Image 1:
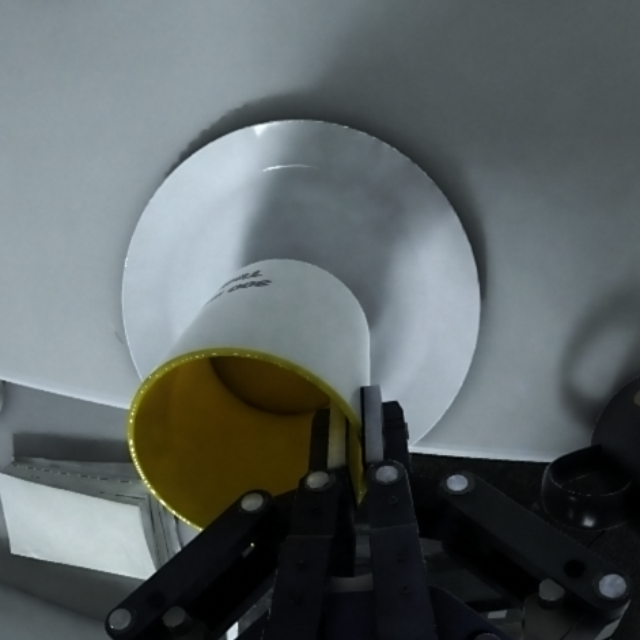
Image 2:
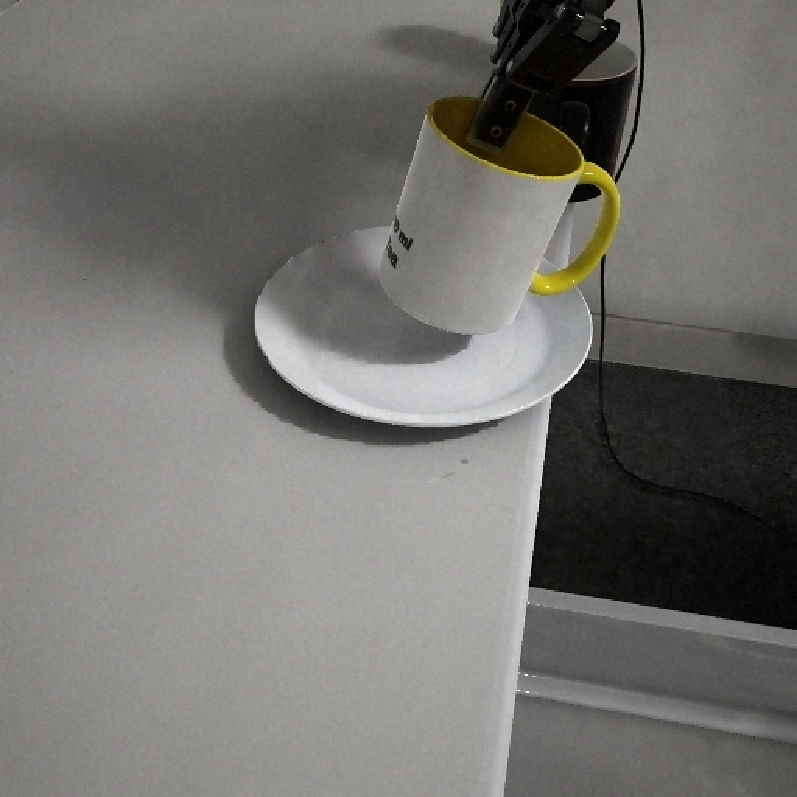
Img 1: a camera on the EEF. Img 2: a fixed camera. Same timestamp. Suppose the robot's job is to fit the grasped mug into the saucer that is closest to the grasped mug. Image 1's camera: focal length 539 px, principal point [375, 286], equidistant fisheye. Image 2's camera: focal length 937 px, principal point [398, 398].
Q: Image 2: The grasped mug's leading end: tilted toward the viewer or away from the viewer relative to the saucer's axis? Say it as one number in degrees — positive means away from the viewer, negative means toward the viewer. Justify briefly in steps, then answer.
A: If it were straight, the grasped mug would be seen about 56° from end-on
It's seen about 59° from end-on
Its tail end leans 59 - 56 = 3° away from the viewer, so its leading end points toward the viewer
Answer: -3
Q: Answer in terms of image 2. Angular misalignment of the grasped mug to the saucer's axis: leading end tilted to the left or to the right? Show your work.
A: Leading end at [447, 291]
50 mm back along its center line: [476, 213]
If it were straight, that would be at [452, 211]
The difference has a component of 24.9 px to the right
At about 1.93 px/mm, that's 24.9 / 1.93 = 12.9 mm
Its tail end leans asin(12.9 / 50) = 15° that way, so its leading end points to the left
Answer: left
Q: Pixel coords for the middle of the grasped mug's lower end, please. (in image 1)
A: [285, 338]
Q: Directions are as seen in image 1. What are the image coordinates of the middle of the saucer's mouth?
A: [290, 309]
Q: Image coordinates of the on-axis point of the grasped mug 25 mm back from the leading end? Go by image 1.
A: [277, 362]
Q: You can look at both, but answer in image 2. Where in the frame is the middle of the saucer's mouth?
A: [424, 310]
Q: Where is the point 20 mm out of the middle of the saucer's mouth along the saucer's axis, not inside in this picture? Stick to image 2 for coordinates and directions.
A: [425, 281]
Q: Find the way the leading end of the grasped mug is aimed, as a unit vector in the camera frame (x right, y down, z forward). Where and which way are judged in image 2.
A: [-0.28, 0.74, 0.61]
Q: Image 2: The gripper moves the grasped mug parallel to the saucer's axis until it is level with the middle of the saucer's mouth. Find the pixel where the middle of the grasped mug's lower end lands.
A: [445, 312]
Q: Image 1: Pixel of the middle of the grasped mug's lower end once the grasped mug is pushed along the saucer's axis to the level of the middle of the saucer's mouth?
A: [291, 333]
